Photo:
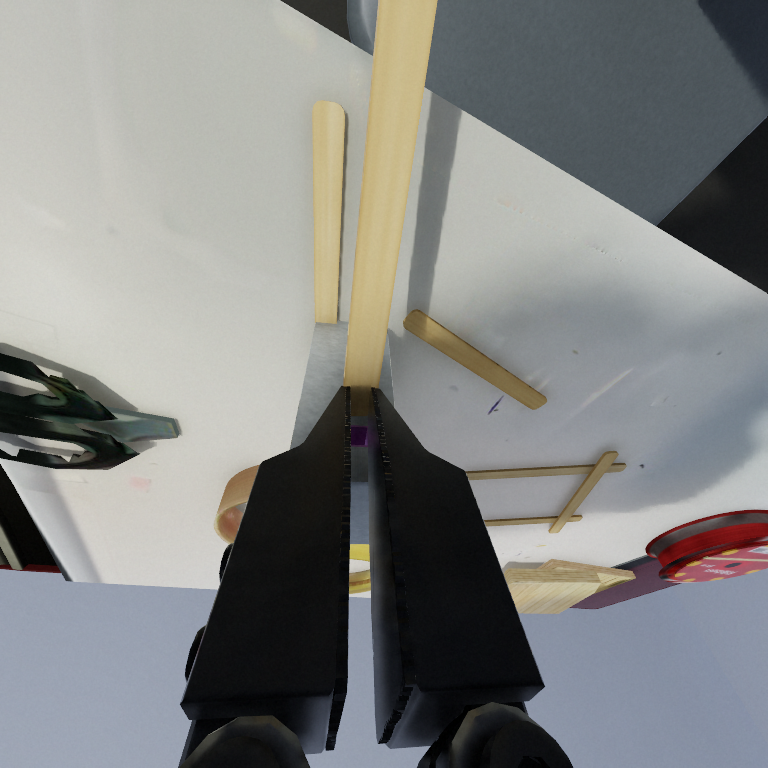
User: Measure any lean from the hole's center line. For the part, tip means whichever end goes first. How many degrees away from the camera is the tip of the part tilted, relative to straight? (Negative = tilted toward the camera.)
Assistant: -13.7°
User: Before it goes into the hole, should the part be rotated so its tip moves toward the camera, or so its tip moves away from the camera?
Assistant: It should be rotated so its tip moves away from the camera.
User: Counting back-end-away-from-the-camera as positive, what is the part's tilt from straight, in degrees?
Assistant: 13.7 degrees
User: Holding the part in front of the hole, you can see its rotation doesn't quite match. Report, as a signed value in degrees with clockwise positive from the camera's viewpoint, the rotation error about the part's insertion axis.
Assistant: -7.4 degrees
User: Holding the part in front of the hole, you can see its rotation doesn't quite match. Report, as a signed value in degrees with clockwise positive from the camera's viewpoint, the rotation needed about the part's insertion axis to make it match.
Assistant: +7.4 degrees
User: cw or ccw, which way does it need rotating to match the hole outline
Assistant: cw
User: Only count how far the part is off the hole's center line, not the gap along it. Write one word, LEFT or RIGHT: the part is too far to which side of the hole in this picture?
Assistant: RIGHT
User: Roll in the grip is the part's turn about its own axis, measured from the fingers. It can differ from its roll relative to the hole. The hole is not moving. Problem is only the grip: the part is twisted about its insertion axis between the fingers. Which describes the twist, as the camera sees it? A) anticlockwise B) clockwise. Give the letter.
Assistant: A
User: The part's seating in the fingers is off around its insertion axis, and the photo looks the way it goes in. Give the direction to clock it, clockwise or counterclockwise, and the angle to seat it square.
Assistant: clockwise, 7.2°
